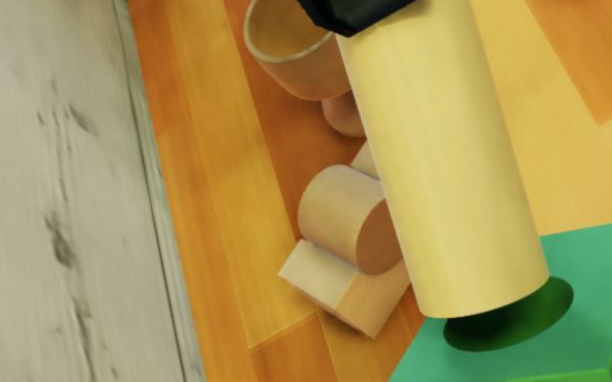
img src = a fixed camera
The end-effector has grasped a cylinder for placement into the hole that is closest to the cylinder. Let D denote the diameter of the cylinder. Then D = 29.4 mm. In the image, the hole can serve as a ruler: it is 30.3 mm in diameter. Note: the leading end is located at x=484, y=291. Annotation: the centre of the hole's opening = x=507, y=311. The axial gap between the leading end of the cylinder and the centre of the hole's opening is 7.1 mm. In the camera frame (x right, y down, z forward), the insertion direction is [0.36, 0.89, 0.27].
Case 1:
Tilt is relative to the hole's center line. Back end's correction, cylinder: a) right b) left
b

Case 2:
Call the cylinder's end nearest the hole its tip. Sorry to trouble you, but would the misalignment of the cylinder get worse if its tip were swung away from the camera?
No

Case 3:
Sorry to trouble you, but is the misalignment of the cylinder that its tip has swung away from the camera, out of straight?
No

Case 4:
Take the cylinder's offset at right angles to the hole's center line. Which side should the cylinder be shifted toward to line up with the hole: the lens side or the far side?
the far side

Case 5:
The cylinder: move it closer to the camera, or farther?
Farther

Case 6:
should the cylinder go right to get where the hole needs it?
yes

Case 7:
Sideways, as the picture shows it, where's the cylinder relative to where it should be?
Too far left

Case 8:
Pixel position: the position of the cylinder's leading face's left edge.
x=419, y=310

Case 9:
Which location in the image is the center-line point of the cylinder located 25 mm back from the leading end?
x=452, y=183

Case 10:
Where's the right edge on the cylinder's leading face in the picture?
x=549, y=271

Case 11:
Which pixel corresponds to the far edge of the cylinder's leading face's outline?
x=477, y=274

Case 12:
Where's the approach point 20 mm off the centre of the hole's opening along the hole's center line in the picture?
x=476, y=233

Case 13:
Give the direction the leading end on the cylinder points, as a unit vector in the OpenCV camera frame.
[0.29, 0.95, 0.12]

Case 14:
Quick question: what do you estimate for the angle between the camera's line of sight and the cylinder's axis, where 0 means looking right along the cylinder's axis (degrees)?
74 degrees

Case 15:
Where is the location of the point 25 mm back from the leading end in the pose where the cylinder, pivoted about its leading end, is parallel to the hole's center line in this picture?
x=444, y=190

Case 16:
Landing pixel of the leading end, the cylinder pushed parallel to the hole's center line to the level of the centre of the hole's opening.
x=495, y=318

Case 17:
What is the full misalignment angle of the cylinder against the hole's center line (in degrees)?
10 degrees
